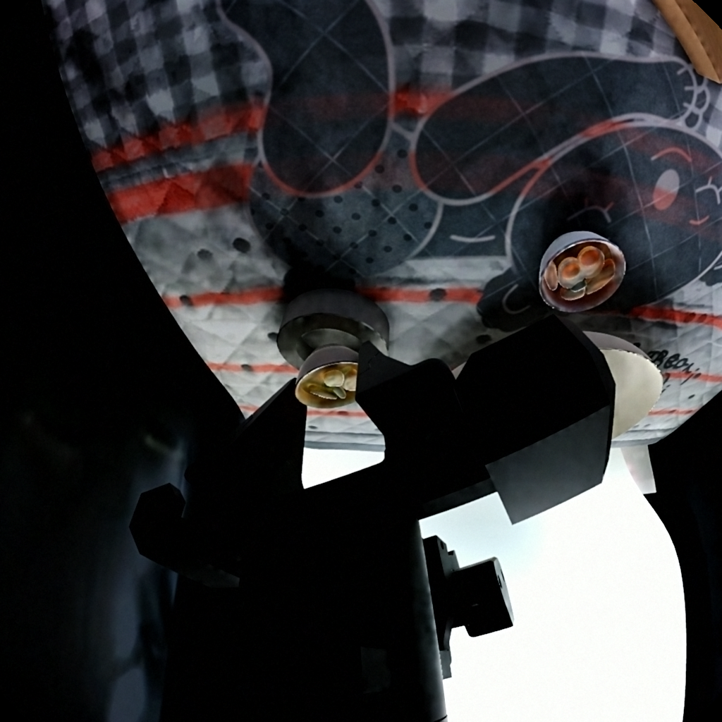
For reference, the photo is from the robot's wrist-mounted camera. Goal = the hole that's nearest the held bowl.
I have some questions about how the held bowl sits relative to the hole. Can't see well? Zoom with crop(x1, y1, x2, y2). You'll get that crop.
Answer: crop(250, 300, 390, 440)
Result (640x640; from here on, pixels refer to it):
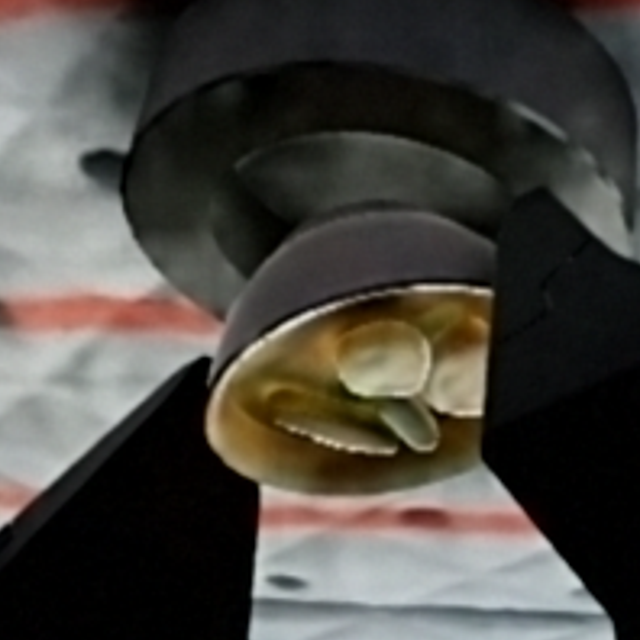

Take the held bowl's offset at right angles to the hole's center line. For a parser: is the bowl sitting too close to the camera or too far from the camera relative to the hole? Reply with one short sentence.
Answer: It is too close to the camera.

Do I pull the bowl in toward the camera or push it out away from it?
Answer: Push it out away from the camera, 2 mm.
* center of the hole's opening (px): (372, 240)
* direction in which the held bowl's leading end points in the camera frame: [-0.22, -0.79, 0.58]

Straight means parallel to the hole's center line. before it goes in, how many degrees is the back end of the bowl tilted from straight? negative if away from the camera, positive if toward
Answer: +5°

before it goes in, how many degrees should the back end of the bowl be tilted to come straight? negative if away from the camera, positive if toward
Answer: -5°

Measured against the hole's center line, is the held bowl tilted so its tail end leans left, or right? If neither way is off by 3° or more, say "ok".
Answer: right
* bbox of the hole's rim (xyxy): [208, 132, 539, 330]
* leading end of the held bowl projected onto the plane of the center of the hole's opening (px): (367, 227)
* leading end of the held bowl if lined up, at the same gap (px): (367, 270)
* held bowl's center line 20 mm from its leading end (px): (393, 399)
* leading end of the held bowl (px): (362, 258)
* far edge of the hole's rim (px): (357, 327)
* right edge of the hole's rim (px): (536, 267)
